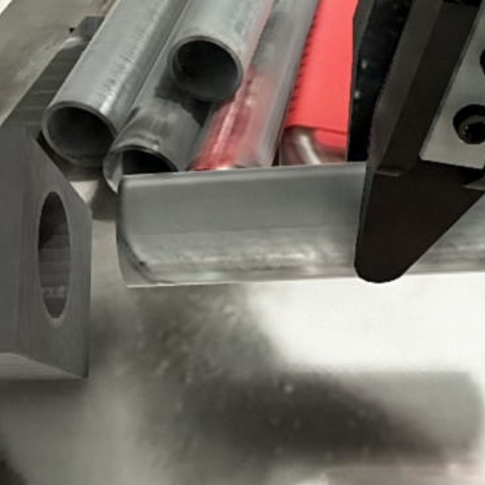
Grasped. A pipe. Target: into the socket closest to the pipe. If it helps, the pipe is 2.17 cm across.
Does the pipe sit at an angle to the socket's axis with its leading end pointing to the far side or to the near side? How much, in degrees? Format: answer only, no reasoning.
far side, 1 degree
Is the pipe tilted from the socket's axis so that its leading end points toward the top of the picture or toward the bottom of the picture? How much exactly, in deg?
down, 1 degree
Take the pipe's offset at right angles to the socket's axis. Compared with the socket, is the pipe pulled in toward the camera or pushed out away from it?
Pulled in
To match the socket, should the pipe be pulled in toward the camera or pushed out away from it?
Pushed out
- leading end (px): (127, 231)
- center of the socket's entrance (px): (55, 254)
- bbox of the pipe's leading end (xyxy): [115, 175, 137, 286]
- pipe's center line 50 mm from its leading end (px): (388, 218)
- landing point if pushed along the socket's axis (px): (48, 234)
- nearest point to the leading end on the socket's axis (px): (131, 251)
